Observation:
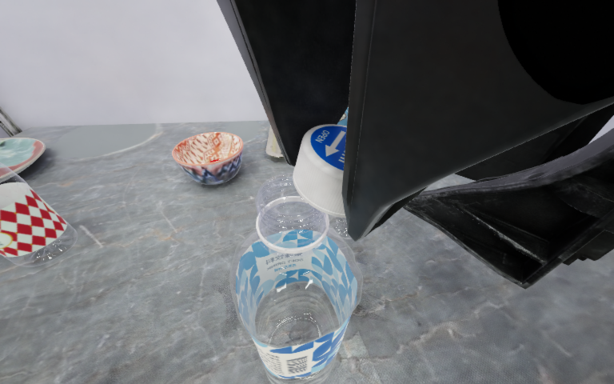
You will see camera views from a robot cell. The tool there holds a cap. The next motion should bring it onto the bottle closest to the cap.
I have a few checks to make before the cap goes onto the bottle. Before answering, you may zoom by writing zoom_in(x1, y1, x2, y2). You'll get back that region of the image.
zoom_in(200, 0, 470, 270)
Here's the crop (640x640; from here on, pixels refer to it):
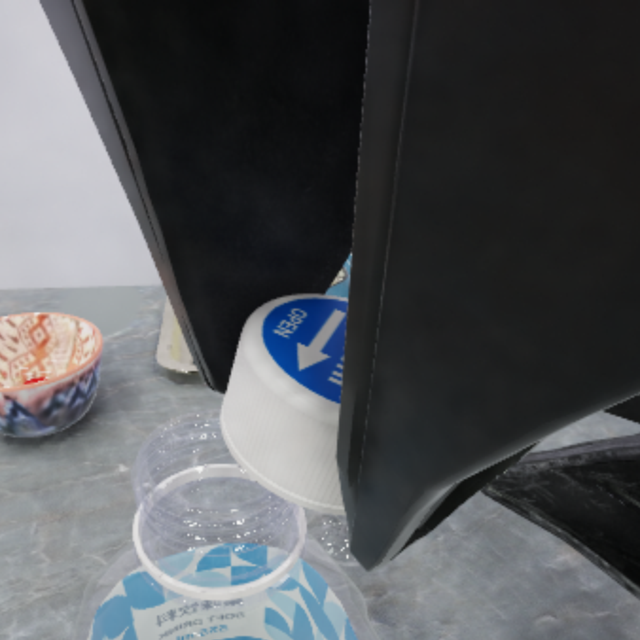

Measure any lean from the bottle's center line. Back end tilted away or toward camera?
toward

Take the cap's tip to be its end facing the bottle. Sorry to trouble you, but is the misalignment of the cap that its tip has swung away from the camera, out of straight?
Yes

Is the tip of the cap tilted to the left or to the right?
The tip is tilted to the left.

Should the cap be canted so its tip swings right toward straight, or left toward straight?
Right

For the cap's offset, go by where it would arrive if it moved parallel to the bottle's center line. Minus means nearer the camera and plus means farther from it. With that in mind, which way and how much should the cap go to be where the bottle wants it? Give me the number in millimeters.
+1 mm

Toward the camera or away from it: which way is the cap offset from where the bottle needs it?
Toward
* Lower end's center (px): x=322, y=433
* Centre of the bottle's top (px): x=220, y=453
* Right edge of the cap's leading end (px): x=419, y=452
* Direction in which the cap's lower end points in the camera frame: [-0.21, 0.69, 0.69]
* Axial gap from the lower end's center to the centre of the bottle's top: 5 mm
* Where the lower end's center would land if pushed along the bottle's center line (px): x=318, y=461
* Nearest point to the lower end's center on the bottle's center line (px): x=219, y=425
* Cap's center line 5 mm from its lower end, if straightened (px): x=325, y=405
